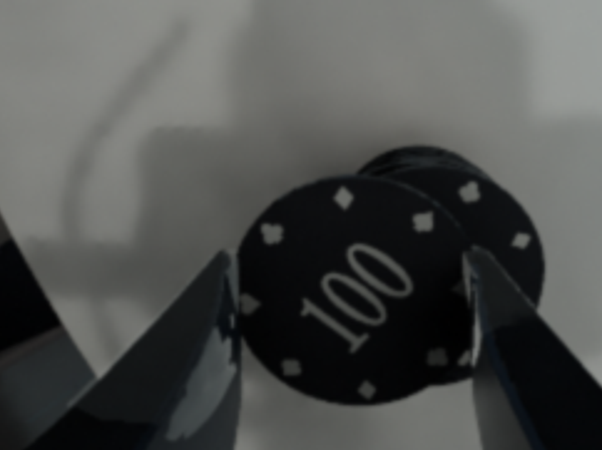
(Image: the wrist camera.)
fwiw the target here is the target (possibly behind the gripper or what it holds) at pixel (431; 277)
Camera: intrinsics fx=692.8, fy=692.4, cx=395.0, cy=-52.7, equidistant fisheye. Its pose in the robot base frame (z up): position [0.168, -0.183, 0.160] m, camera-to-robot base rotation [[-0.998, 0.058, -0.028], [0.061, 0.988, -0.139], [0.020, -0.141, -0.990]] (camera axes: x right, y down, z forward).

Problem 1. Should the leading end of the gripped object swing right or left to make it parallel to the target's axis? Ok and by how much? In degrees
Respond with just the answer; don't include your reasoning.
Left, 1°
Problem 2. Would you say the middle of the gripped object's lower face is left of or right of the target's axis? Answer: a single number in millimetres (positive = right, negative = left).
-12
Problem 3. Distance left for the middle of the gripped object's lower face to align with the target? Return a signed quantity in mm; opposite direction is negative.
-12
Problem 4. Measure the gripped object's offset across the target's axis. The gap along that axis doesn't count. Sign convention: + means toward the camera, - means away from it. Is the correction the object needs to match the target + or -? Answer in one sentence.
The correction is -.
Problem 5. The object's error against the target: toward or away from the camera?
Toward
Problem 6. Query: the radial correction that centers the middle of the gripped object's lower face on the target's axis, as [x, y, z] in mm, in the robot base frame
[-12.0, 0.9, 0.0]
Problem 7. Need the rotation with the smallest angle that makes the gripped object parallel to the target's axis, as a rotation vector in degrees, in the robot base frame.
[-1, -1, 0]
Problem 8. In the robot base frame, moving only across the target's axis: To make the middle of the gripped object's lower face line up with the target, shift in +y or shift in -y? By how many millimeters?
+y, 1 mm
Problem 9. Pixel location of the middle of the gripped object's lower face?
(356, 292)
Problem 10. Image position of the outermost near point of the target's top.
(425, 166)
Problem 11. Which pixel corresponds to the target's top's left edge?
(314, 283)
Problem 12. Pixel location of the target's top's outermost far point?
(435, 378)
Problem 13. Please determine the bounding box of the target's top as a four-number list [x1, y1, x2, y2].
[314, 167, 544, 377]
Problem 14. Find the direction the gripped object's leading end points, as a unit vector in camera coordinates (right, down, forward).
[-0.01, 0.15, 0.99]
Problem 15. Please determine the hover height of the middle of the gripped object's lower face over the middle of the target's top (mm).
7 mm
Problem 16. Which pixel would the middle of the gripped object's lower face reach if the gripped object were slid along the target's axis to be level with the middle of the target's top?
(357, 277)
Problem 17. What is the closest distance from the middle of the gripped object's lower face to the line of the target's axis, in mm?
12 mm
